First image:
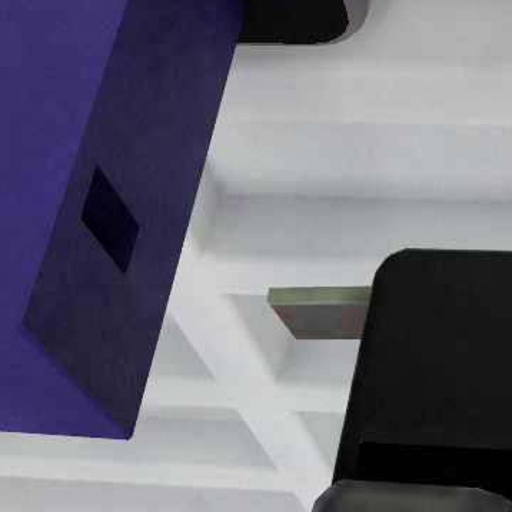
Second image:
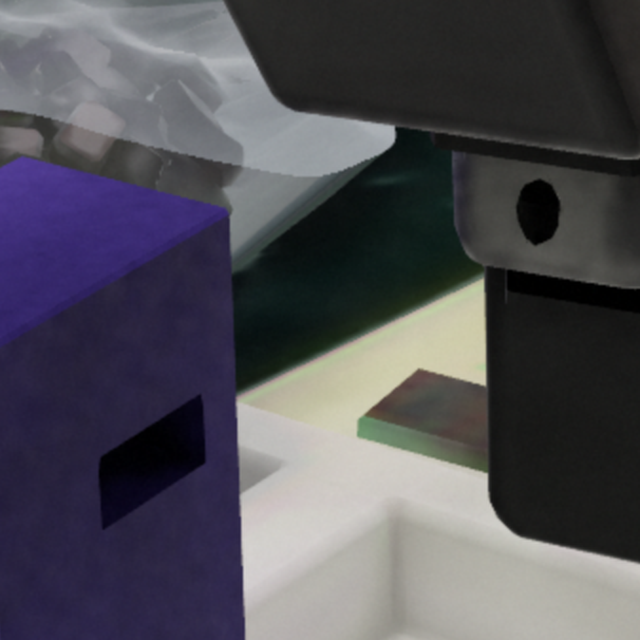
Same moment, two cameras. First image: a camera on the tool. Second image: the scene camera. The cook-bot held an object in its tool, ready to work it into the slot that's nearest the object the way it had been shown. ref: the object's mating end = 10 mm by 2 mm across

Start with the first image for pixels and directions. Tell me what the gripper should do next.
Swing the object's rear end 4° toward the bottom of the picture and 4° to the far side, pivoting on its leading end. Shift the object 9.7 mm toward the top of the picture and 6.7 mm to the far side. Then guide it straight in.
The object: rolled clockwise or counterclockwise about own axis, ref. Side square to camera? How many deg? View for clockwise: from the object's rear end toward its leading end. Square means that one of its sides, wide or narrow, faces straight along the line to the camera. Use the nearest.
Clockwise, 25°
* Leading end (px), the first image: (282, 314)
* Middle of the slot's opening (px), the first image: (111, 222)
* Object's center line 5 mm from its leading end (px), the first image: (324, 314)
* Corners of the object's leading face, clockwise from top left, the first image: (268, 287), (297, 324), (294, 340), (265, 304)
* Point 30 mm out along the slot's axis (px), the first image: (354, 234)
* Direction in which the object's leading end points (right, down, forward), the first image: [-0.99, 0.03, 0.16]
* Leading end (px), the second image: (387, 401)
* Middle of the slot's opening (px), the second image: (153, 460)
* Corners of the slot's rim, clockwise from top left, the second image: (97, 458), (202, 392), (205, 462), (102, 530)
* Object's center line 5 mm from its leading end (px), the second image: (440, 415)
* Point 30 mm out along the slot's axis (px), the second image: (438, 551)
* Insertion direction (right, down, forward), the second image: [-0.75, -0.26, 0.61]
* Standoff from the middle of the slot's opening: 23.9 mm
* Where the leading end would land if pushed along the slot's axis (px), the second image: (159, 335)
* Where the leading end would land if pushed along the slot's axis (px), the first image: (79, 303)
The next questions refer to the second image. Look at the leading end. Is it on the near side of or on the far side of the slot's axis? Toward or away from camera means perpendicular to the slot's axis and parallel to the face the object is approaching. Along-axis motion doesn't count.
Near side
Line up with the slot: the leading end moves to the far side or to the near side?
Far side
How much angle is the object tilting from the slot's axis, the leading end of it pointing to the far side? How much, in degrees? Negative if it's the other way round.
-5
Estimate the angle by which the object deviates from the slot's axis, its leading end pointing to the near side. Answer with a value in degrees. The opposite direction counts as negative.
5
